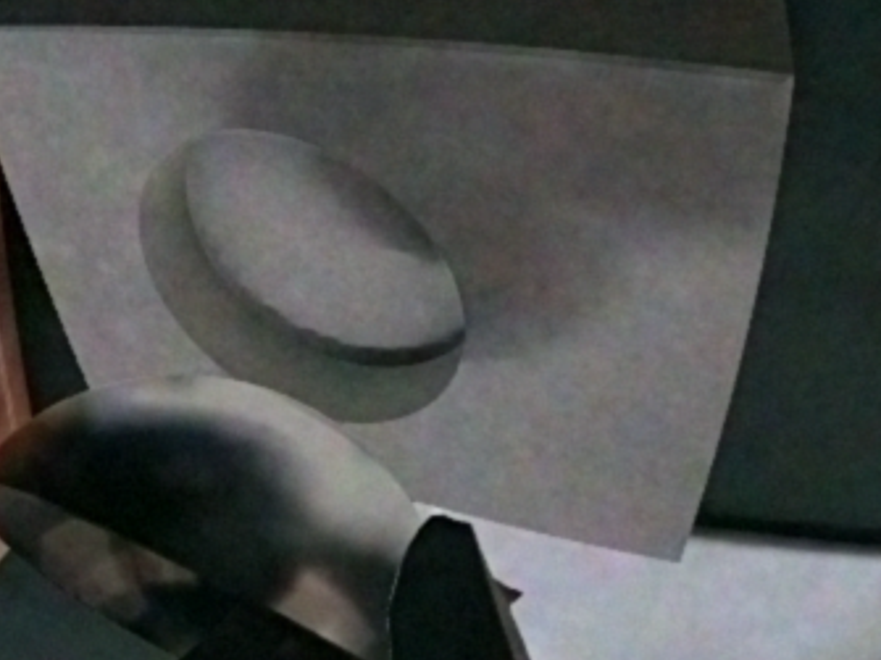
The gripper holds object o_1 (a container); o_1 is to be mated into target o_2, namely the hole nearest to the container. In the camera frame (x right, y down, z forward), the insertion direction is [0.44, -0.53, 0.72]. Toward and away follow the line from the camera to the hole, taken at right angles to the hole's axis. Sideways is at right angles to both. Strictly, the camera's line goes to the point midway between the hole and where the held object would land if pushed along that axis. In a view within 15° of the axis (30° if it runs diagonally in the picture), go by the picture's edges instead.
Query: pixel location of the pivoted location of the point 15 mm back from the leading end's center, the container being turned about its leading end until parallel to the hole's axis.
(209, 552)
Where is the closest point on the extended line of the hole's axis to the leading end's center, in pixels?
(176, 438)
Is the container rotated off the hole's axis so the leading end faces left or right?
left
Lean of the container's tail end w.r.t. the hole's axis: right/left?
right
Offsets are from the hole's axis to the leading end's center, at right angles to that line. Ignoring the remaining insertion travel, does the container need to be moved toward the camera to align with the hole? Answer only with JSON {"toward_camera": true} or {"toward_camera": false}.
{"toward_camera": false}
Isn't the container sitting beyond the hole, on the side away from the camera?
No
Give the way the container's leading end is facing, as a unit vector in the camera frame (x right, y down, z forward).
[0.39, -0.67, 0.63]
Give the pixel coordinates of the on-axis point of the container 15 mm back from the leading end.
(219, 565)
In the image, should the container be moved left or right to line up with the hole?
Left
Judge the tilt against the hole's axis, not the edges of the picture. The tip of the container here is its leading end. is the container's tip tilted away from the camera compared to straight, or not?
no
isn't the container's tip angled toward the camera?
yes
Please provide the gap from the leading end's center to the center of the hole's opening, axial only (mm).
29.5
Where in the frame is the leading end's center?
(280, 447)
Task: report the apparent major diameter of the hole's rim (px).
366
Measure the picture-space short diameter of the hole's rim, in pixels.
242
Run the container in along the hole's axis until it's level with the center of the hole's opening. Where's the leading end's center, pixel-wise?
(385, 285)
